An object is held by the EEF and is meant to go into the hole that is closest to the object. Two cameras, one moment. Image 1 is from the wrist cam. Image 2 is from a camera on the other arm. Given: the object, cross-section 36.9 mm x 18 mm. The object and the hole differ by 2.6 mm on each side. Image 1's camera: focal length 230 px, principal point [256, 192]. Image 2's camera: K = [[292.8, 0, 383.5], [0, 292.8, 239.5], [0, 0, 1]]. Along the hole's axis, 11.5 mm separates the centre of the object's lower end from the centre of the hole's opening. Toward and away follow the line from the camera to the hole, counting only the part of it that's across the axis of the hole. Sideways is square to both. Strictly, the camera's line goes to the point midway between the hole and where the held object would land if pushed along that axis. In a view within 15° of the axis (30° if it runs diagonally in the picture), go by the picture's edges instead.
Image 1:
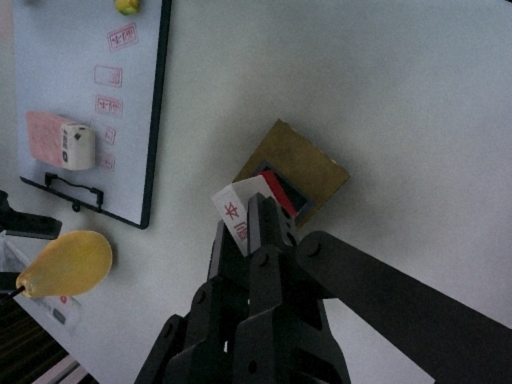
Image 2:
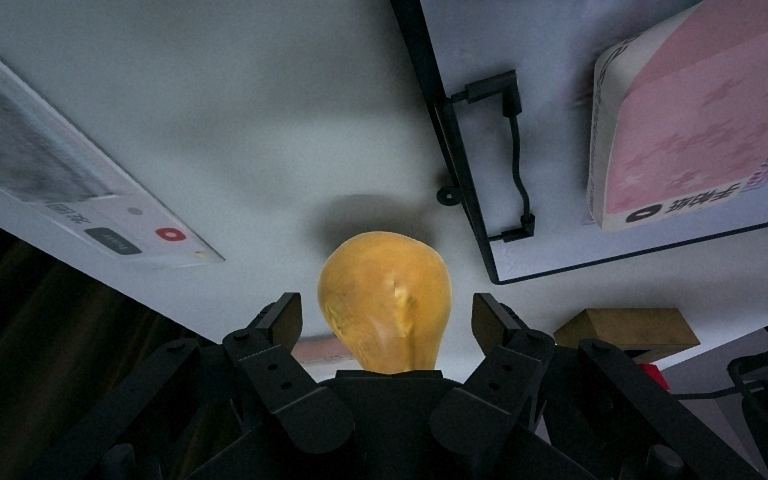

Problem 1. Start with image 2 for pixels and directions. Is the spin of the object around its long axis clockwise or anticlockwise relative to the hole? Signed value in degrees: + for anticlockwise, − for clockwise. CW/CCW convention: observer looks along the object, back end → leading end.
-19
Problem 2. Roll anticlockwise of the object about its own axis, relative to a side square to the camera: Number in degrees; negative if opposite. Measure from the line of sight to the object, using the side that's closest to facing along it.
32
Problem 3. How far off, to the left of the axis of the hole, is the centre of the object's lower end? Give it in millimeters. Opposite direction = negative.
0.3
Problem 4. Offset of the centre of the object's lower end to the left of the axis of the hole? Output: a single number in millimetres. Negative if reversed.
0.3
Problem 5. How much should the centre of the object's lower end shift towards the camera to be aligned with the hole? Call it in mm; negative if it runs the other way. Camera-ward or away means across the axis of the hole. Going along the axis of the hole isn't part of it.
-0.3
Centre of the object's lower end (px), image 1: [274, 198]
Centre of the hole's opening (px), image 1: [278, 194]
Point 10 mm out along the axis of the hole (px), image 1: [275, 197]
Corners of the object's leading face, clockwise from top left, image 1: [251, 182], [271, 169], [297, 214], [276, 225]
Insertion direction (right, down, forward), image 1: [0.32, -0.18, 0.93]
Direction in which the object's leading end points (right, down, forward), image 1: [0.34, -0.14, 0.93]
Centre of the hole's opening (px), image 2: [623, 356]
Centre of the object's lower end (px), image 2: [629, 369]
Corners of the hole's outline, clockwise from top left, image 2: [598, 362], [626, 350], [651, 349], [621, 362]
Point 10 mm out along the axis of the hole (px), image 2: [629, 367]
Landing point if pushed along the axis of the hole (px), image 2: [623, 356]
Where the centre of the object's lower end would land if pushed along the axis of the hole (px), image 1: [277, 195]
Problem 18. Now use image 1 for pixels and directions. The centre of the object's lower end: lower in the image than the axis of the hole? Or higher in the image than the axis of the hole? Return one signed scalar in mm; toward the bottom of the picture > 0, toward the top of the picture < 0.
0.3
